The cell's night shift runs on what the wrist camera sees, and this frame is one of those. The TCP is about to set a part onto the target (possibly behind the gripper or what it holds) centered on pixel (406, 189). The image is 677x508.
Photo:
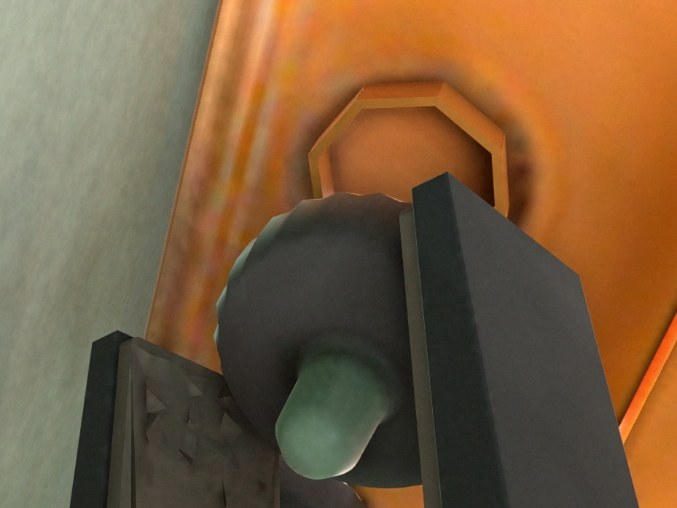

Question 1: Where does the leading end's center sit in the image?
[379, 323]
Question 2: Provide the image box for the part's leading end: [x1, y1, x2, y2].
[238, 187, 530, 445]
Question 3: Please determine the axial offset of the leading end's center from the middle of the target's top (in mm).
35.2 mm
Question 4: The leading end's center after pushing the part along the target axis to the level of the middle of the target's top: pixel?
[421, 199]
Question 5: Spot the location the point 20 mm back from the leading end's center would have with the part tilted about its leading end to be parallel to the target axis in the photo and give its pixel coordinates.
[344, 424]
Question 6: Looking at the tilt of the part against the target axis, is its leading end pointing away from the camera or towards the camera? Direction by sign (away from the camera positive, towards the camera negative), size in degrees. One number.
-4
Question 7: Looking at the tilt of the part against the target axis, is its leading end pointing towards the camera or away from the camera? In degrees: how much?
Towards, 4 degrees
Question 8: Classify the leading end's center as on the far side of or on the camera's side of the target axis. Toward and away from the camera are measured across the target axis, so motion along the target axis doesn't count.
Far side
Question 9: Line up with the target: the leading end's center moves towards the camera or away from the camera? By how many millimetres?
Towards, 0.7 mm
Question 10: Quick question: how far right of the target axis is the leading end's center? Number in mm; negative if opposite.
2.6
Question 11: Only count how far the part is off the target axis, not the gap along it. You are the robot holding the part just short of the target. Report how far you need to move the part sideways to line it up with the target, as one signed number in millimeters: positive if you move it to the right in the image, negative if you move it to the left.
-2.6 mm
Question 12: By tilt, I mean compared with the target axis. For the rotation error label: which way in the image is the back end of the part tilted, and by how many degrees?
Left, 5°
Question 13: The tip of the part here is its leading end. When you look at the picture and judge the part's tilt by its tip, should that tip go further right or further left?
The tip should go further left.
